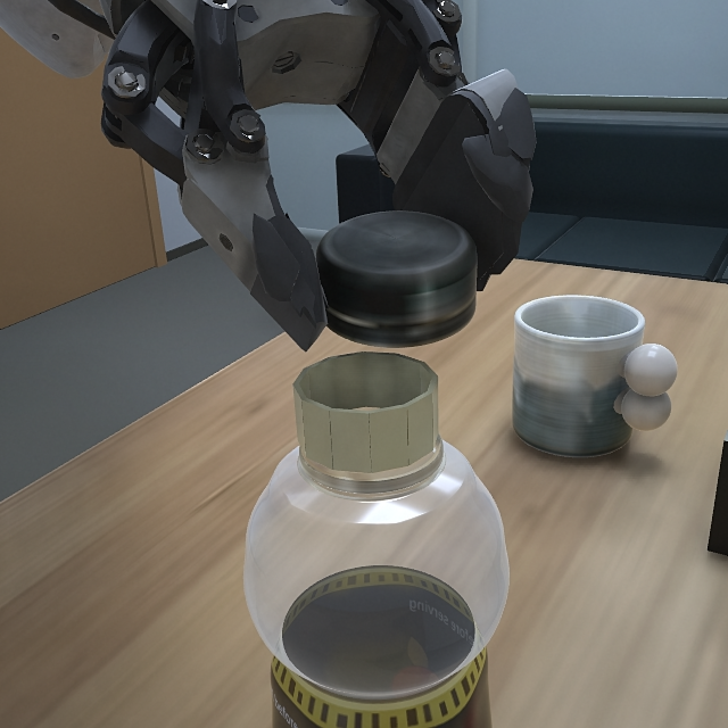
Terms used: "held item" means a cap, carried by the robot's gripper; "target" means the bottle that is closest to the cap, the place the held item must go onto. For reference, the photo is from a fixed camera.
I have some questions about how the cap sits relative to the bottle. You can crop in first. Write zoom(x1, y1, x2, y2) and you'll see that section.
zoom(230, 130, 600, 500)
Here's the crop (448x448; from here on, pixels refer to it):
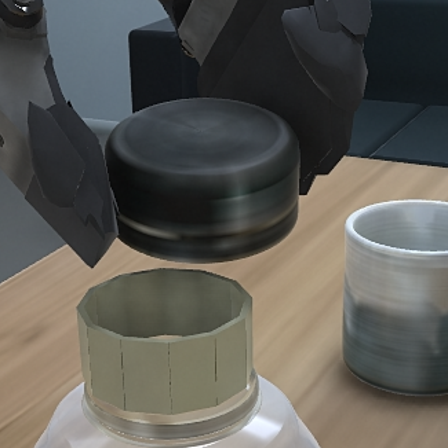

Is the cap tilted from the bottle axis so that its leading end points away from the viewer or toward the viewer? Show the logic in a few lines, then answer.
If it were straight, the cap would be seen about 70° from end-on
It's seen about 60° from end-on
Its top leans 70 - 60 = 10° toward the viewer, so its leading end points away from the viewer
=> away

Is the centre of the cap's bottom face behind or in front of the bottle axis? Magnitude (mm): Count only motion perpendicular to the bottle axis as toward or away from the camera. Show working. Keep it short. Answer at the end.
Leading end at (202, 213), bottle at (164, 302)
Gap along the axis ≈ 10.7 mm
Pushed straight on, it lands at (203, 258)
Its miss has a component of 42.0 px away from the viewer
Scale that way ≈ 1.9 px/mm
Offset = 42.0 / 1.9 = 22.1 mm
=> 22.1 mm behind

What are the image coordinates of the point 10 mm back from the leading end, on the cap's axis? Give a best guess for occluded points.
(201, 173)

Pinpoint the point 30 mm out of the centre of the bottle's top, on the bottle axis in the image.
(158, 160)

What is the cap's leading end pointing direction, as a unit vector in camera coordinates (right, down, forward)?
[0.04, 0.83, 0.56]

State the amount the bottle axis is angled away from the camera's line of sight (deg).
65
